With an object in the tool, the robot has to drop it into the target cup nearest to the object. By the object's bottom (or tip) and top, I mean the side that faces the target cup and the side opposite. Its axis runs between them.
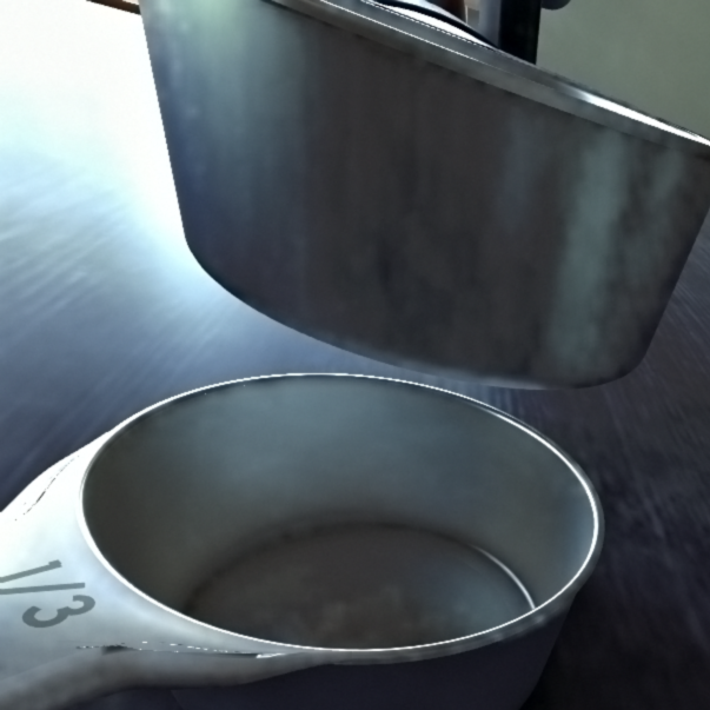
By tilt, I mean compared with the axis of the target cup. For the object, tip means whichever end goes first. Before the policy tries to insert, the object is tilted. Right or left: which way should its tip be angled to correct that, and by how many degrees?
Right, 4 degrees
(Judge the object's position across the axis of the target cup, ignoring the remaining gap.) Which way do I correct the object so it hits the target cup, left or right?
left
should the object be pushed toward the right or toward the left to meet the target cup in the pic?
toward the left
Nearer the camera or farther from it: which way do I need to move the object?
Nearer the camera.
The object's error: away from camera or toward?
Away from the camera.
